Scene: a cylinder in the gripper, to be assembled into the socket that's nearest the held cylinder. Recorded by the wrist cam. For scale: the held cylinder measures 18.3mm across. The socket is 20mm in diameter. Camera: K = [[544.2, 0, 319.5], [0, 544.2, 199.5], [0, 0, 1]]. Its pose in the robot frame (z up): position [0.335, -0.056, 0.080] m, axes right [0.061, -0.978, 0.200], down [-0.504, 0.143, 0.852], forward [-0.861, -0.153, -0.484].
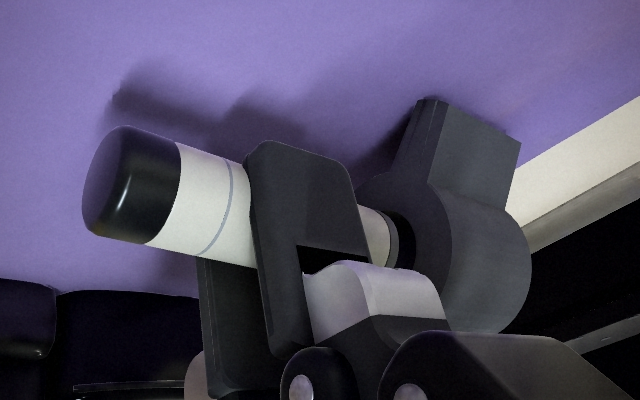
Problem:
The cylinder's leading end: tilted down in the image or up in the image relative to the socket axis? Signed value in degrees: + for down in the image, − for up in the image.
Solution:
3
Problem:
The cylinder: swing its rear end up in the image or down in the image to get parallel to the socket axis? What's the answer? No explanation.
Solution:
down
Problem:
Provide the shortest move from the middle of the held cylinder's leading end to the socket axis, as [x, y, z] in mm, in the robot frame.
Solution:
[-1.6, 1.2, -1.7]
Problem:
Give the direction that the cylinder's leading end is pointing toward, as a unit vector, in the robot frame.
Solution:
[-0.60, -0.79, 0.07]
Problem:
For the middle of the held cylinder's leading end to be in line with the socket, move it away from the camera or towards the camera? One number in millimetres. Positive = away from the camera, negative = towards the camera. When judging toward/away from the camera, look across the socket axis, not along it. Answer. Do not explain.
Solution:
2.7
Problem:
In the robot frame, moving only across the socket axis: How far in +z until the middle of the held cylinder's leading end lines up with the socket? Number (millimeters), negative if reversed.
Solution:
-1.7
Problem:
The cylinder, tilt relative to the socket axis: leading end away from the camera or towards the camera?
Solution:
towards
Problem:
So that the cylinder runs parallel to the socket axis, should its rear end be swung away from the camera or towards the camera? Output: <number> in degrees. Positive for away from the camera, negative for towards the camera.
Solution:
-3
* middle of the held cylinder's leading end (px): (369, 250)
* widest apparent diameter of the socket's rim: 85 px
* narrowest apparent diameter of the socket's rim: 63 px
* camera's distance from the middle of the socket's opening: 13.0 cm
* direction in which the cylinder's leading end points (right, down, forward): [0.75, 0.25, 0.61]
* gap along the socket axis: 7.2 mm
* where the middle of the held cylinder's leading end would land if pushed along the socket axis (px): (390, 255)
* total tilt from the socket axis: 4°
